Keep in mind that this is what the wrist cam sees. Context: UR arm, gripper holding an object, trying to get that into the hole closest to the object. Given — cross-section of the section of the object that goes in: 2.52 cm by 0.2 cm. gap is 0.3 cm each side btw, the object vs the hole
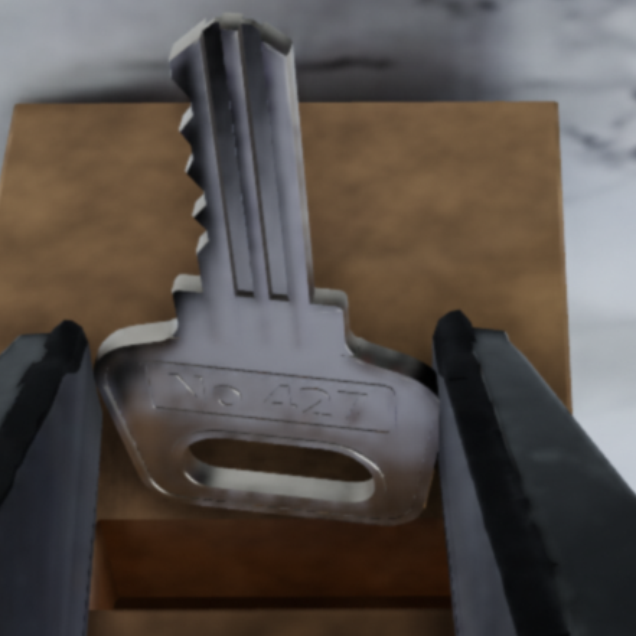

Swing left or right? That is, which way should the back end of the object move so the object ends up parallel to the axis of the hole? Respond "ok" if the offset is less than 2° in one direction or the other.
ok
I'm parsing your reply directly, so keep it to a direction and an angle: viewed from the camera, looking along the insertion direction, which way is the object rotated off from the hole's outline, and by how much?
clockwise 8°
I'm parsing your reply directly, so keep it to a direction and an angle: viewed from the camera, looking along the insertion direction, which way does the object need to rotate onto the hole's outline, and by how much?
counterclockwise 8°
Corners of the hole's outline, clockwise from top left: (92, 519), (487, 518), (489, 608), (80, 609)
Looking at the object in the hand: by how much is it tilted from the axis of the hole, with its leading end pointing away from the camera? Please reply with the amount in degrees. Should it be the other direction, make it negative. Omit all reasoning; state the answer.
-1
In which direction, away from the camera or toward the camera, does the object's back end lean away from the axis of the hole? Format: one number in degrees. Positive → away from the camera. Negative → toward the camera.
1
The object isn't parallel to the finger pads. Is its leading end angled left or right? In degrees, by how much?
Right, 1°
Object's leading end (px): (285, 505)
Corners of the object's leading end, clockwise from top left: (157, 480), (419, 509), (416, 531), (151, 502)
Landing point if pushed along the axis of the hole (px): (287, 519)
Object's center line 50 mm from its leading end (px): (227, 37)
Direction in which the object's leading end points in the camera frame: [0.00, 0.67, 0.75]
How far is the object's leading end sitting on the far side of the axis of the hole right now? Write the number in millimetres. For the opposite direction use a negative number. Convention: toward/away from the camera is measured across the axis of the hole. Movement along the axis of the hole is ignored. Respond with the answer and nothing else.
4.0
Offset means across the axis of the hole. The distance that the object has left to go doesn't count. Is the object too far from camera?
Yes
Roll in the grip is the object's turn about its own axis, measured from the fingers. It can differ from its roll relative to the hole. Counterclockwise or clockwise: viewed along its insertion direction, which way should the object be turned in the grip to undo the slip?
It should be turned counterclockwise in the grip.
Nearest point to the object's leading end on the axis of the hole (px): (285, 550)
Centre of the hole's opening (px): (287, 563)
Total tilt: 1°
